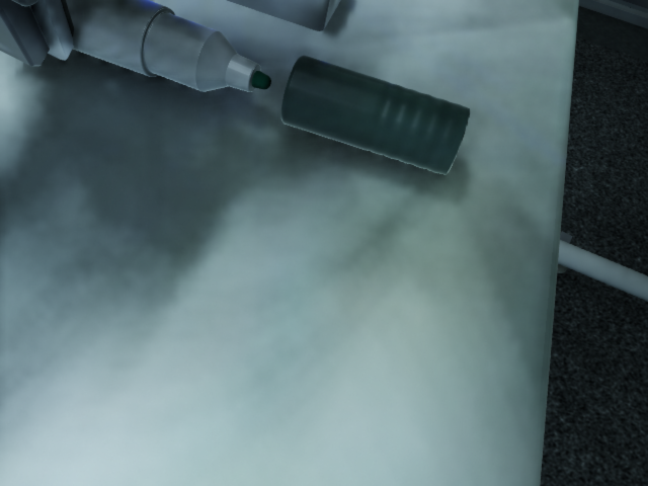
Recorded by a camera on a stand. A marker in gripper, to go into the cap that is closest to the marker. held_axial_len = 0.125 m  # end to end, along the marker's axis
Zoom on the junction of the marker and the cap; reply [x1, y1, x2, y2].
[140, 10, 310, 180]
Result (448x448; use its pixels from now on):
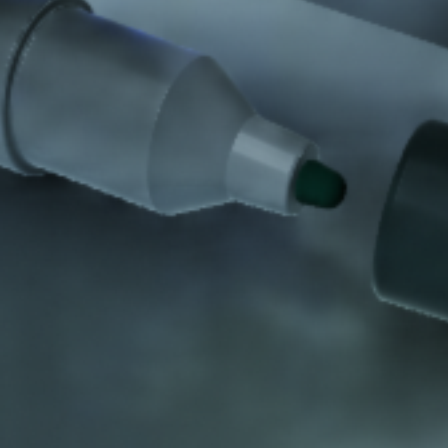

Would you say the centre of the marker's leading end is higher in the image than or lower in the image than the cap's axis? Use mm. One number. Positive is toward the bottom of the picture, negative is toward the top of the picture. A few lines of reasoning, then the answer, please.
Leading end at x=343, y=194, cap at x=402, y=209
Gap along the axis ≈ 5.2 mm
Pushed straight in, it lands at x=396, y=212
Its miss has a component of 4.7 px toward the bottom of the picture
Scale that way ≈ 11.12 px/mm
Offset = 4.7 / 11.12 = 0.4 mm
Answer: 0.4

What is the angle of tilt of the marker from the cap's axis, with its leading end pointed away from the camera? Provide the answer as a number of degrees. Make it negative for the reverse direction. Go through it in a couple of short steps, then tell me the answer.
Leading end at x=343, y=194
30 mm back along its center line: x=56, y=87
If it were straight, that would be at x=42, y=97
The difference has a component of 10.6 px further from the camera
At about 4.72 px/mm, that's 10.6 / 4.72 = 2.2 mm
Its tail end leans asin(2.2 / 30) = 4° that way, so its leading end points nearer to the camera
Answer: -4

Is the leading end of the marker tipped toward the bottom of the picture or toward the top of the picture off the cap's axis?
down

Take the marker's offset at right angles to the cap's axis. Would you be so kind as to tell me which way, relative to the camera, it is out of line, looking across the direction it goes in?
Toward the camera
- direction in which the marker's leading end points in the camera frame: [0.92, 0.38, -0.13]
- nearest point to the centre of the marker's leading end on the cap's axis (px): x=349, y=192
